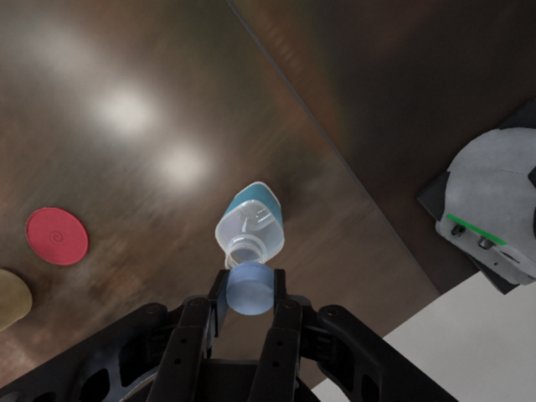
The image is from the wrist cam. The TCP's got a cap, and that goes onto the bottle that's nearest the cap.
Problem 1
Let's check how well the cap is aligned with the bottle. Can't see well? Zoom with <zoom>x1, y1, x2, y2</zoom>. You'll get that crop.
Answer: <zoom>200, 220, 300, 320</zoom>
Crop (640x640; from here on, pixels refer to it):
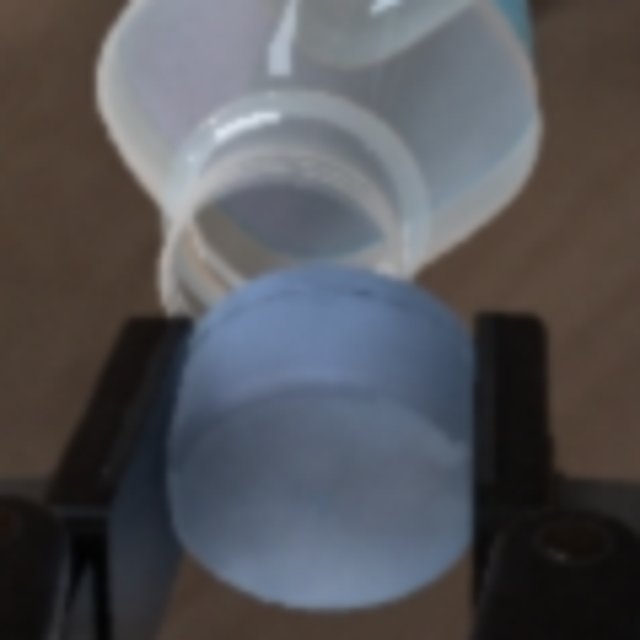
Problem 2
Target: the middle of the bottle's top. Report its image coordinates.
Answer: [280, 286]
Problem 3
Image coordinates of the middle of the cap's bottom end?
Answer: [334, 381]
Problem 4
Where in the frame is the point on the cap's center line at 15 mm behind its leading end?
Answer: [322, 498]
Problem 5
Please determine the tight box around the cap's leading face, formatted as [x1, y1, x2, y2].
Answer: [182, 261, 485, 492]
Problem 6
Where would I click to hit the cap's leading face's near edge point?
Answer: [358, 263]
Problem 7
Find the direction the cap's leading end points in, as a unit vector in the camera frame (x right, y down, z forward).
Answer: [0.02, -0.44, 0.90]
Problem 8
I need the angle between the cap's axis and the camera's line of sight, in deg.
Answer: 44 deg
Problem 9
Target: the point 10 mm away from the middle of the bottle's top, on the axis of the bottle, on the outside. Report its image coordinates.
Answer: [269, 334]
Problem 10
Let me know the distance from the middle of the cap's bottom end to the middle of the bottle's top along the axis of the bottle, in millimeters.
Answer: 14.3 mm
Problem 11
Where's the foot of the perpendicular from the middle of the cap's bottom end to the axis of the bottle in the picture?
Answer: [264, 357]
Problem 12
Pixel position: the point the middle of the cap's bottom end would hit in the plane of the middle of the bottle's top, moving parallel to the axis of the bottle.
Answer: [344, 308]
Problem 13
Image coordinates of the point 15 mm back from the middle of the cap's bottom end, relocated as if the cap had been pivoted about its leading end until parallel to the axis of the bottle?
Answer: [321, 473]
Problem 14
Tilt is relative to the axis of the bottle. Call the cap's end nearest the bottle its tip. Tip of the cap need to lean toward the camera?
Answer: No
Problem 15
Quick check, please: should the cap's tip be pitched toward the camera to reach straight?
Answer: No
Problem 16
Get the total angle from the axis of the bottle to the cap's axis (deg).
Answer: 11 deg
